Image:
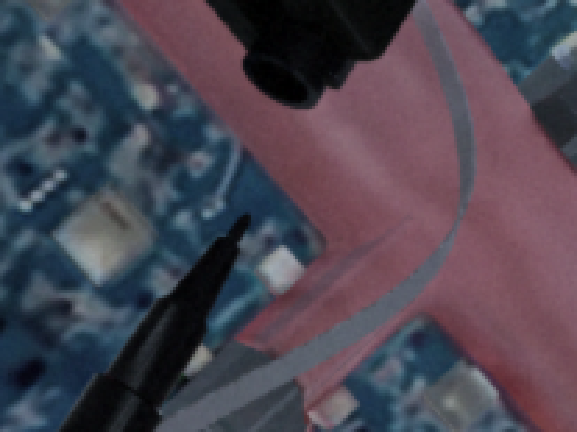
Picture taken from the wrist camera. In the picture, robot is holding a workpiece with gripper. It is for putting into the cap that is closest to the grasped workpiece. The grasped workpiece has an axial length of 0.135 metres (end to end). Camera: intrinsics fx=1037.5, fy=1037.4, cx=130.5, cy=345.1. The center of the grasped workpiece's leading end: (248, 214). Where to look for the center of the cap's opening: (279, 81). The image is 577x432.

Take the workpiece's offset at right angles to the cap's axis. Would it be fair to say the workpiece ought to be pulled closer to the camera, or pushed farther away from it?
pushed
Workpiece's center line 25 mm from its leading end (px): (136, 385)
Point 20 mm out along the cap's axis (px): (195, 209)
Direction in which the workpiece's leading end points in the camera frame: [0.55, -0.82, 0.14]
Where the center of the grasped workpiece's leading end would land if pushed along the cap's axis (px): (322, 100)
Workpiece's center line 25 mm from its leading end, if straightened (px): (138, 386)
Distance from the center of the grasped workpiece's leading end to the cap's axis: 6.1 mm
